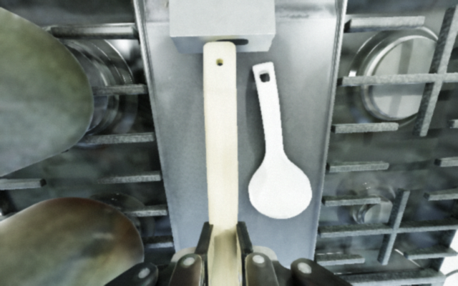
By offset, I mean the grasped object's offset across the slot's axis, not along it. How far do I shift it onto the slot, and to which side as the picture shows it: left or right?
10.2 mm to the right

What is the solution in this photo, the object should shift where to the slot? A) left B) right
B

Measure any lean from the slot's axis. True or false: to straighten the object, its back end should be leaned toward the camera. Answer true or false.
false

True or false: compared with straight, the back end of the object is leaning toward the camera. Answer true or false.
true
